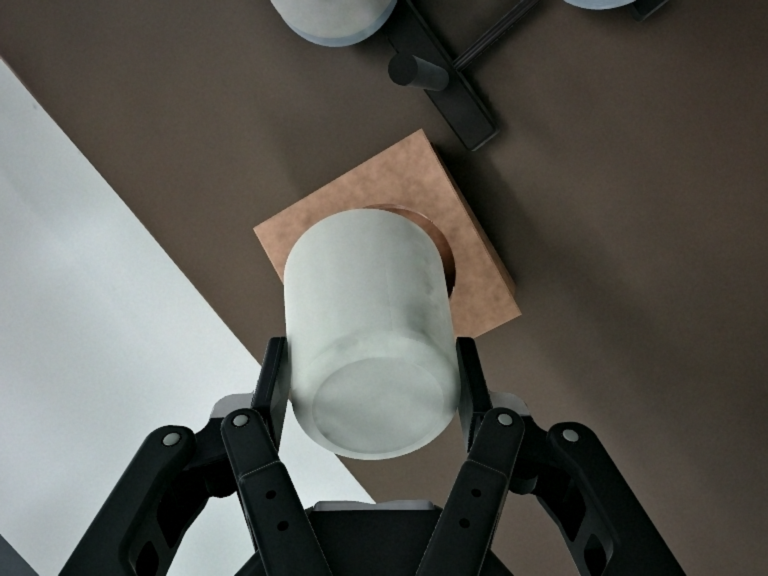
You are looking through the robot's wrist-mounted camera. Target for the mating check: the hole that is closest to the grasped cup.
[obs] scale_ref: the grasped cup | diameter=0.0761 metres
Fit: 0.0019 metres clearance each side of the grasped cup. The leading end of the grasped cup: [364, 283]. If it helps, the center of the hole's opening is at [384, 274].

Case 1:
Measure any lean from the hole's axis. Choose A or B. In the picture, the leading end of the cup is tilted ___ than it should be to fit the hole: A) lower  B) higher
B

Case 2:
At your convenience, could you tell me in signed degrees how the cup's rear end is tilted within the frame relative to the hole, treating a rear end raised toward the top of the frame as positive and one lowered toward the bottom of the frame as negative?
-26°

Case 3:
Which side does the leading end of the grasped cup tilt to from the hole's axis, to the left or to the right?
Left

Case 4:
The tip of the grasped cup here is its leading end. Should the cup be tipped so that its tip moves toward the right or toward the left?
Its tip should move toward the right.

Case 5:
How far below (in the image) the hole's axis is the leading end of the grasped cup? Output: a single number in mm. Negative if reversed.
1.5
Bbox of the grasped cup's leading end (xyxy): [283, 208, 443, 346]
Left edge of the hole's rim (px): [316, 274]
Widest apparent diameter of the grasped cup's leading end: 160 px
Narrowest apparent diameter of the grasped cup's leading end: 137 px
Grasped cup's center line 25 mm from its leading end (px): [367, 312]
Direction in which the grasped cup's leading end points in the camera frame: [-0.09, -0.51, 0.85]
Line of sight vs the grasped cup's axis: 31°
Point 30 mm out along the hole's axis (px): [376, 278]

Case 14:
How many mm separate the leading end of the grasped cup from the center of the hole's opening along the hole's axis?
Can't tell exactly when looking along the axis: about 31 to 60 mm. A look from the side would settle it.
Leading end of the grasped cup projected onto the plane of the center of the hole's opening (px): [378, 277]
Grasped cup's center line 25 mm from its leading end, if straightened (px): [354, 287]
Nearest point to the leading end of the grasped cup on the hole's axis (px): [371, 279]
